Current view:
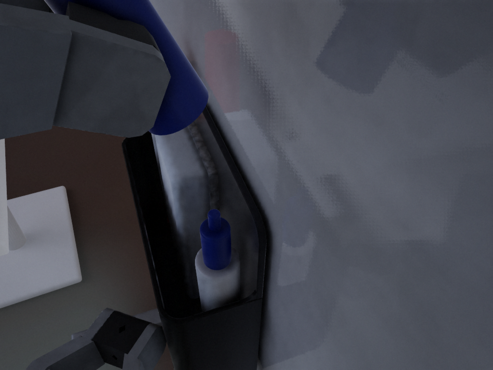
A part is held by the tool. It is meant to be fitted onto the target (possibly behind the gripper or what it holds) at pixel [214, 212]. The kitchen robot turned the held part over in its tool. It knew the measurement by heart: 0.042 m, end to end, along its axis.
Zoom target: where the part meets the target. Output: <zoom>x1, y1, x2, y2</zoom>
<zoom>100, 50, 290, 240</zoom>
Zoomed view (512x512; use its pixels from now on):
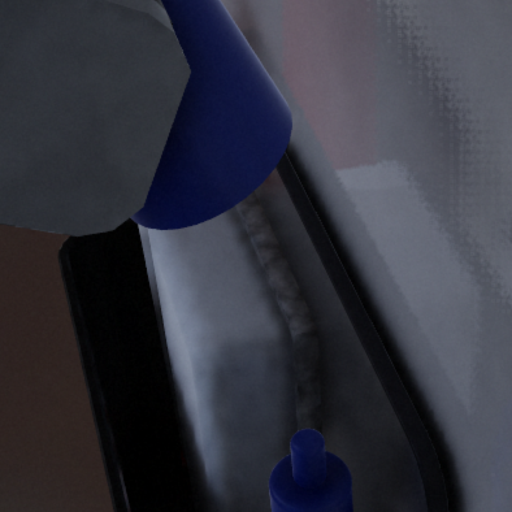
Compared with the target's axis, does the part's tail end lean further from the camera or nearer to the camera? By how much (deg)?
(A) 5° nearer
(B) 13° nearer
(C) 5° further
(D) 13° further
A
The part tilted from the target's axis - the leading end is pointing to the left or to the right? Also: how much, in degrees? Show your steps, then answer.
Leading end at [204, 154]
10 mm back along its center line: [149, 77]
If it were straight, that would be at [193, 62]
The difference has a component of 45.4 px to the left
At about 11.17 px/mm, that's 45.4 / 11.17 = 4.1 mm
Its tail end leans asin(4.1 / 10) = 24° that way, so its leading end points to the right
So: Right, 24°
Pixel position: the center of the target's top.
[307, 438]
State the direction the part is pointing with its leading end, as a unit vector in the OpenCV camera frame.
[0.37, 0.56, 0.74]
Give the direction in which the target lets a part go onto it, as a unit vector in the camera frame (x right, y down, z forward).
[-0.02, 0.71, 0.70]
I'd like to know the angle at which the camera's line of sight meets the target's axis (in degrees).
41°
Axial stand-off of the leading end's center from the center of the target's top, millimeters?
43.1 mm
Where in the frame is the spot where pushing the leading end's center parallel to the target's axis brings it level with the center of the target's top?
[240, 445]
